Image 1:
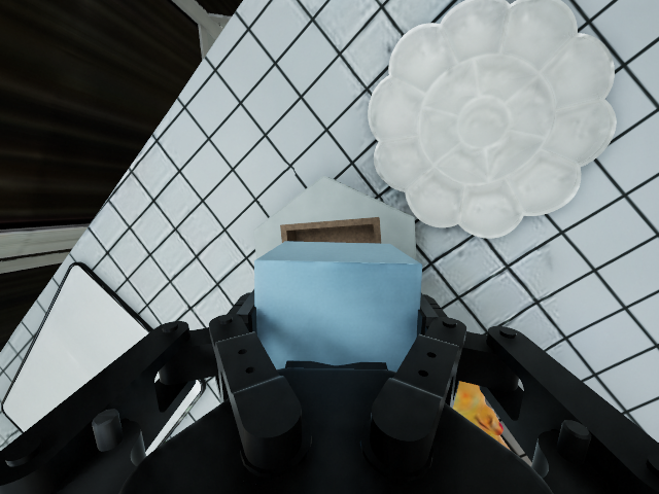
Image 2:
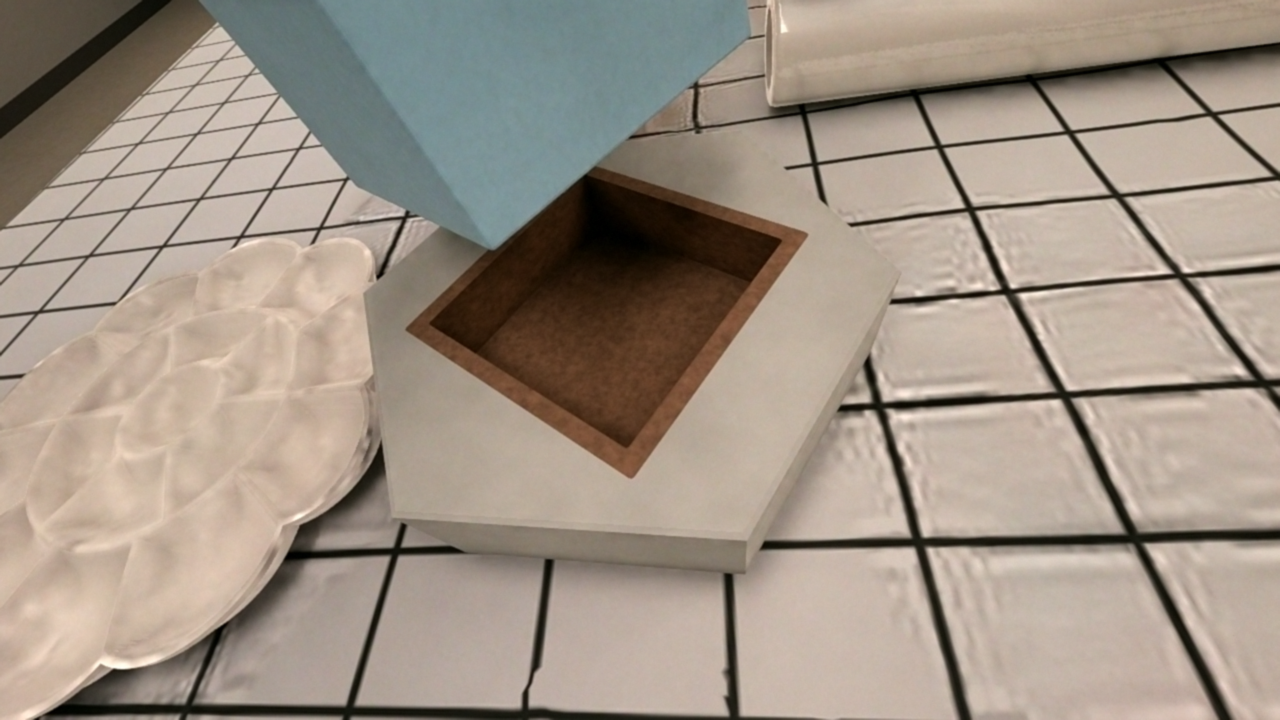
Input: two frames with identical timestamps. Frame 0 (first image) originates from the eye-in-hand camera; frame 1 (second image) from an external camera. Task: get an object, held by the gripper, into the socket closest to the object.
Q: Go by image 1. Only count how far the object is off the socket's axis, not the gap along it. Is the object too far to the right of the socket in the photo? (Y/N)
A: Y
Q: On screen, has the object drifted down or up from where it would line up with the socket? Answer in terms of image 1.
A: Down
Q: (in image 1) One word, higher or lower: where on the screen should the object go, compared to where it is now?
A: higher
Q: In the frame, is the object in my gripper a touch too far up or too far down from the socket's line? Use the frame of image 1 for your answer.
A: down
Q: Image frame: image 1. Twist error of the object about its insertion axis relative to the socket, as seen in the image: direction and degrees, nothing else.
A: clockwise 6°
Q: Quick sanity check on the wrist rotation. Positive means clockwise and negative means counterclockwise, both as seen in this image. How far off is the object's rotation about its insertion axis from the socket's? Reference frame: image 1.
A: 6°
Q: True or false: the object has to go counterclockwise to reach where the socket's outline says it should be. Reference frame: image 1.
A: True.
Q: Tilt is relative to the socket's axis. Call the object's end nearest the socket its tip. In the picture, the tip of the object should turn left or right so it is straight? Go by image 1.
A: right
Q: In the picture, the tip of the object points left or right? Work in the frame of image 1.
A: left
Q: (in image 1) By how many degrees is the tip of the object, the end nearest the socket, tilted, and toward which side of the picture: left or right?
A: 12° to the left
